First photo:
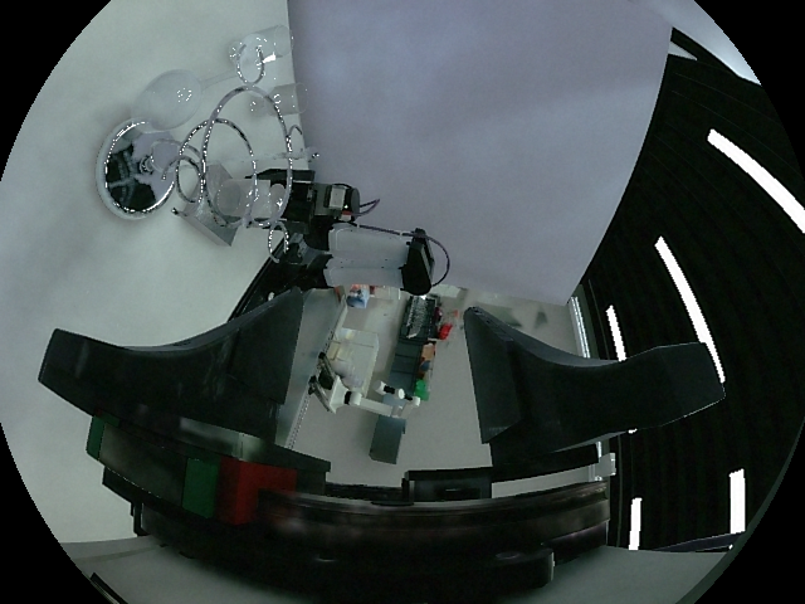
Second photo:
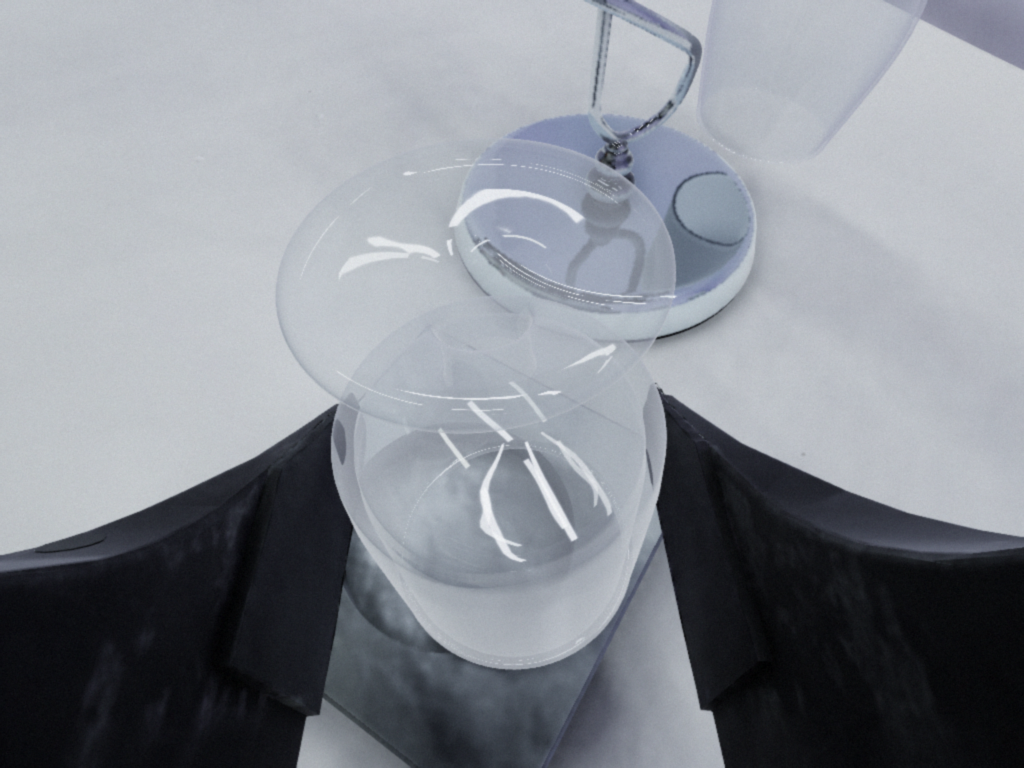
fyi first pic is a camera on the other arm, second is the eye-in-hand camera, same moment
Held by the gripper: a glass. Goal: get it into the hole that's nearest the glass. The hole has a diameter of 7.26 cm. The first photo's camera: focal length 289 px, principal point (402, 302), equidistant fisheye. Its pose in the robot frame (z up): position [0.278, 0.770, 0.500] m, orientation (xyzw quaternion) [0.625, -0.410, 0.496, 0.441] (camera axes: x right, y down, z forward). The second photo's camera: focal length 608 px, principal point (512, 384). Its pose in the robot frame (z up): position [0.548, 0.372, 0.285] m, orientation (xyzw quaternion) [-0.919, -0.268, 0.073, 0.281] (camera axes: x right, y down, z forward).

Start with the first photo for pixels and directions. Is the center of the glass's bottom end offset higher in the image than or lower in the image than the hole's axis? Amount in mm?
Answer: higher, 17.6 mm
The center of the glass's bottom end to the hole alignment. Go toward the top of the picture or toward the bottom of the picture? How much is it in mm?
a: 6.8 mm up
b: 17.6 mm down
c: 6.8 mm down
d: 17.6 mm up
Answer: b
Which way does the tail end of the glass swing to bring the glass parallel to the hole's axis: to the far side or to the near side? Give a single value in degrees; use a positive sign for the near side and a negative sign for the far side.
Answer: -2
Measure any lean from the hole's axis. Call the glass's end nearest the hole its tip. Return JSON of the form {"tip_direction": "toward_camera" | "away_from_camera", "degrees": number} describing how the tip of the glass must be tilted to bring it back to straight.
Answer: {"tip_direction": "toward_camera", "degrees": 2}
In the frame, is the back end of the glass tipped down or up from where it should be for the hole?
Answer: down
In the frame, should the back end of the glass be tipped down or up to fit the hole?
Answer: up
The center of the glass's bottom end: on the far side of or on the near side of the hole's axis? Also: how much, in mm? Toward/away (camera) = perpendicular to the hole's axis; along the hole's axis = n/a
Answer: far side, 7.6 mm
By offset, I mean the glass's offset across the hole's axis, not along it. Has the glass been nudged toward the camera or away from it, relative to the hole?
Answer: Away from it
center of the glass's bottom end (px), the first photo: (229, 197)
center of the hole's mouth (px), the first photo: (225, 206)
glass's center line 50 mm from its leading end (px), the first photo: (249, 198)
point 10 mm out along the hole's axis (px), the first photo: (228, 206)
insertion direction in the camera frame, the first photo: [-0.98, -0.15, 0.12]
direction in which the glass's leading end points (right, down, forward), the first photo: [-0.97, -0.22, 0.12]
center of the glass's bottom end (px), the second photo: (514, 543)
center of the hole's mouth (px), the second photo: (455, 525)
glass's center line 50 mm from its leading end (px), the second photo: (503, 462)
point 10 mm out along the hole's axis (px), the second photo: (453, 512)
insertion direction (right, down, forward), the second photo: [-0.02, 0.56, 0.83]
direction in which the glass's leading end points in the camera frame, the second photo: [0.05, 0.58, 0.81]
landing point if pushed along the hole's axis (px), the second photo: (514, 548)
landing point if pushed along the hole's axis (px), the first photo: (228, 197)
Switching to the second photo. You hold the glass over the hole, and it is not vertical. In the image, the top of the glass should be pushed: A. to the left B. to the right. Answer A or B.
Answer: B
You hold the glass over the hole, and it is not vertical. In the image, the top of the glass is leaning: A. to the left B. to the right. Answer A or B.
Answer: A
